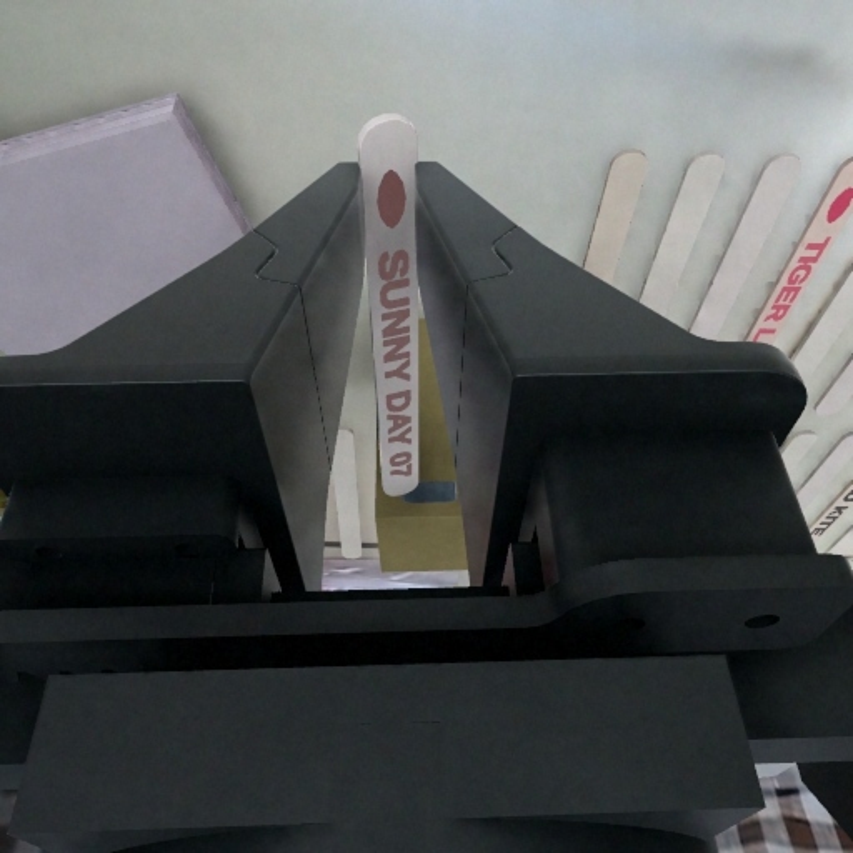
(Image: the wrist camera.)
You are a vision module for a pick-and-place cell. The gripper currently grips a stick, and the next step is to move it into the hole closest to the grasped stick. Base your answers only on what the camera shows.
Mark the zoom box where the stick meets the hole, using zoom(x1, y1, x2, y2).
zoom(320, 380, 500, 560)
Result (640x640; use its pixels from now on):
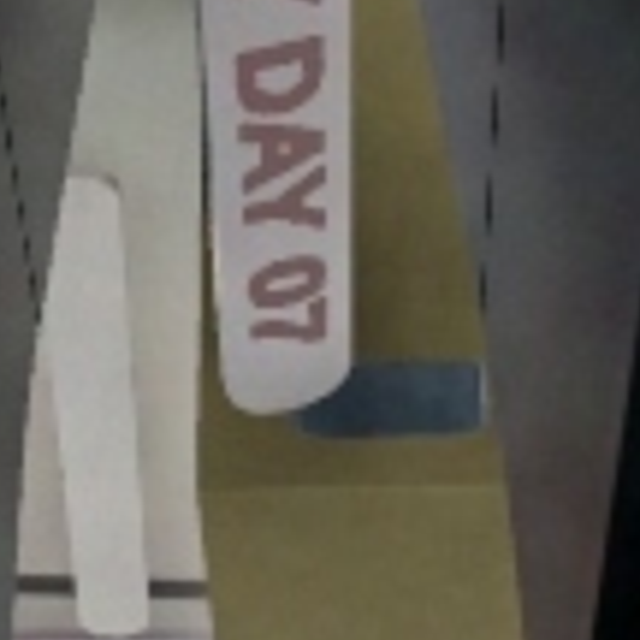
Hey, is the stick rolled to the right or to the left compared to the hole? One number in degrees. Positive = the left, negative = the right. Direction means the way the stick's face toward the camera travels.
-15.4
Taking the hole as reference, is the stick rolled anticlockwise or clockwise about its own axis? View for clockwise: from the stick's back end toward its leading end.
Anticlockwise
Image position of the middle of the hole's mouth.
[390, 399]
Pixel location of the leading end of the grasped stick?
[287, 399]
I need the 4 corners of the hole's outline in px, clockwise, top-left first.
[299, 366], [478, 362], [482, 432], [300, 437]
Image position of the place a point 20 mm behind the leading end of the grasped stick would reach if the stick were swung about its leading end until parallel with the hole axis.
[279, 256]
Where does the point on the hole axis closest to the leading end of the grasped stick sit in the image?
[390, 396]
